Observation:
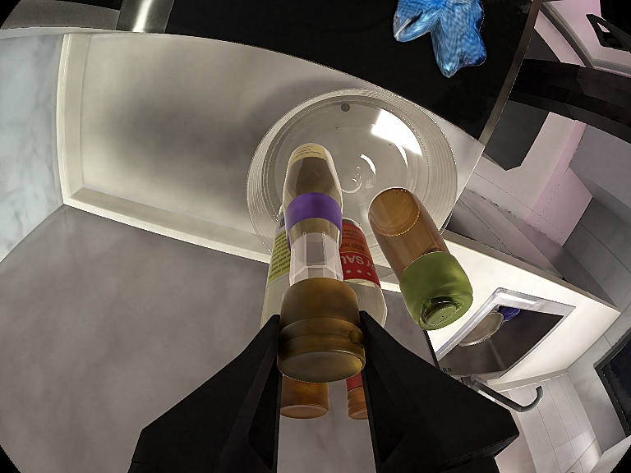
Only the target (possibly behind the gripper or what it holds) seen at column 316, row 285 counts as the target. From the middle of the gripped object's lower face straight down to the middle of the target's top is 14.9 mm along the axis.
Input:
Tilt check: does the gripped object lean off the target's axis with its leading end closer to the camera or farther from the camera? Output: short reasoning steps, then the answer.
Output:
If it were straight, the gripped object would be seen about 48° from end-on
It's seen about 52° from end-on
Its tail end leans 52 - 48 = 4° farther from the camera, so its leading end points closer to the camera
Final answer: Closer
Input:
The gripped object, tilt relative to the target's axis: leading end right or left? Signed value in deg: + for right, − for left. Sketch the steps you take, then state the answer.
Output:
Leading end at [319, 301]
30 mm back along its center line: [321, 362]
If it were straight, that would be at [322, 359]
The difference has a component of 1.7 px left
At about 2.66 px/mm, that's 1.7 / 2.66 = 0.6 mm
Its tail end leans asin(0.6 / 30) = 1° that way, so its leading end points right
Final answer: 1
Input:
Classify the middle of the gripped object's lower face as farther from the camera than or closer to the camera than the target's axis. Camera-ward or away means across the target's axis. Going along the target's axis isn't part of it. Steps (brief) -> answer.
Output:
Leading end at [319, 301], target at [316, 285]
Gap along the axis ≈ 14.9 mm
Pushed straight on, it lands at [318, 279]
Its miss has a component of 6.1 px closer to the camera
Scale that way ≈ 1.44 px/mm
Offset = 6.1 / 1.44 = 4.2 mm
Final answer: Closer
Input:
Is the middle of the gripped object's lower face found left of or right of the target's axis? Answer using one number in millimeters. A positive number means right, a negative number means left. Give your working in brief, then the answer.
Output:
Leading end at [319, 301], target at [316, 285]
Gap along the axis ≈ 14.9 mm
Pushed straight on, it lands at [318, 279]
Its miss has a component of 2.0 px right
Scale that way ≈ 2.01 px/mm
Offset = 2.0 / 2.01 = 1.0 mm
Final answer: 1.0
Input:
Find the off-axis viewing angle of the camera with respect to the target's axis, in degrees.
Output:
45°
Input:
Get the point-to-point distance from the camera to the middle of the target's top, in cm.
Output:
13.2 cm
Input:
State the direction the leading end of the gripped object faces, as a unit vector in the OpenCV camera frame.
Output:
[-0.01, -0.61, 0.79]
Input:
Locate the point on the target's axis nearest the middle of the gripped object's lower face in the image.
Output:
[317, 308]
